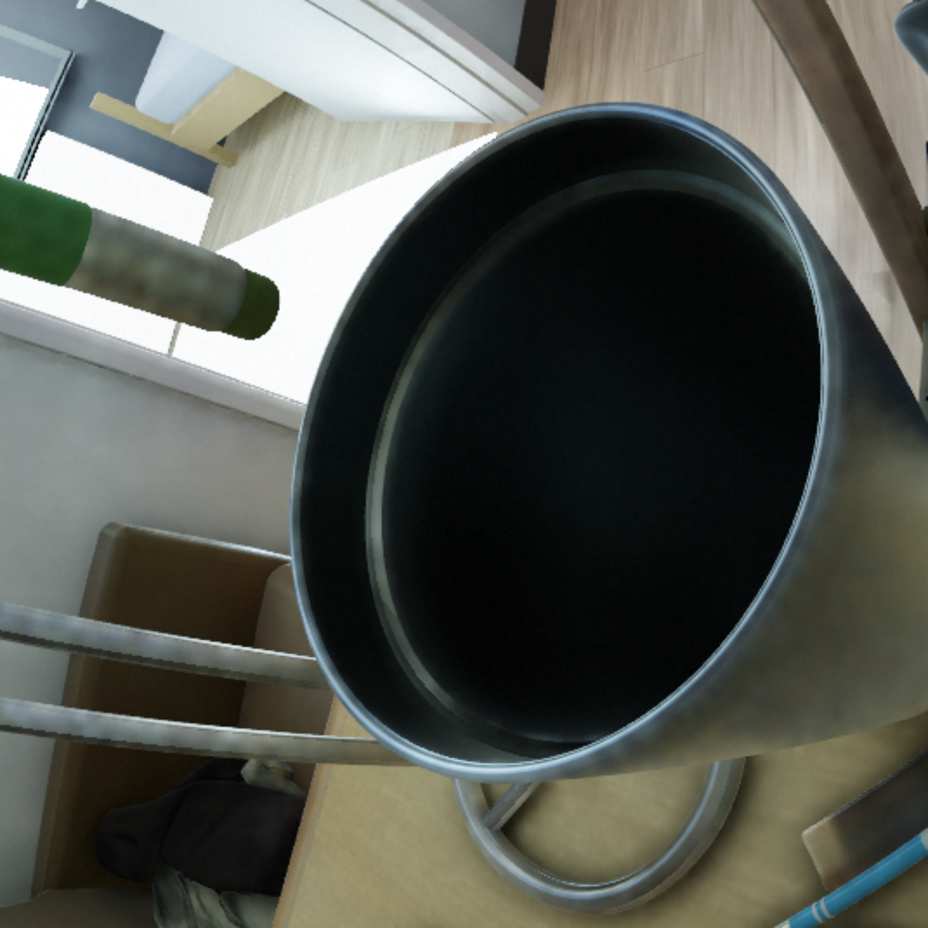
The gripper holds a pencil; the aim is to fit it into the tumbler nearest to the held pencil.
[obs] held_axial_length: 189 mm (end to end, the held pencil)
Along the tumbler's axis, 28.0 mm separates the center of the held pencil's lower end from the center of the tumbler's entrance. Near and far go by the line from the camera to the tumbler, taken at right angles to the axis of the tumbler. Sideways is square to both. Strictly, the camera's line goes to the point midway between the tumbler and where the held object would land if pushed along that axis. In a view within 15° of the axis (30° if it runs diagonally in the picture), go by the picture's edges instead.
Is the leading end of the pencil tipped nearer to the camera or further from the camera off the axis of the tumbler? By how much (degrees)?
10 deg further
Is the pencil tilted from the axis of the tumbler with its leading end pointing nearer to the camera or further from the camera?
further
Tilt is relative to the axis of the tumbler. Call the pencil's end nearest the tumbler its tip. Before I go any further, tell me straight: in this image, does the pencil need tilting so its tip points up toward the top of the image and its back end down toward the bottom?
No
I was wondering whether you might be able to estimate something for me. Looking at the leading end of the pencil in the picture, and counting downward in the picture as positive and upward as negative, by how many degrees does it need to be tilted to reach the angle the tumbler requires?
+2°
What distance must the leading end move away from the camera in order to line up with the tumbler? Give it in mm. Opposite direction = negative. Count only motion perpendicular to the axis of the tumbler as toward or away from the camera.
-1.5
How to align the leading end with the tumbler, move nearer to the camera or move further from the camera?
nearer
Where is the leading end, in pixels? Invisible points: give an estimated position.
[264, 311]
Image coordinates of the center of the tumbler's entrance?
[486, 409]
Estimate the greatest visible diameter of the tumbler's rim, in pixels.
678
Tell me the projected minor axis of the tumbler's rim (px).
489
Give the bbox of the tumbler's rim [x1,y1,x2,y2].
[295, 112, 818, 764]
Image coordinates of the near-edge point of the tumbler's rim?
[780, 552]
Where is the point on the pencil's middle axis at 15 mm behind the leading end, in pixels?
[120, 260]
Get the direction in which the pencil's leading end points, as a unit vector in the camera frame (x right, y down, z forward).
[0.74, 0.15, 0.65]
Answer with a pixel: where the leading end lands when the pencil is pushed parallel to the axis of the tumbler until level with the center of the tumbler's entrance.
[479, 403]
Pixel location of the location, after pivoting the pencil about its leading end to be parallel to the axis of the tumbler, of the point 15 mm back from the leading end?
[114, 253]
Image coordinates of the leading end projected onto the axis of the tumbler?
[270, 316]
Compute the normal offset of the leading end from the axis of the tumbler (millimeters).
1.5
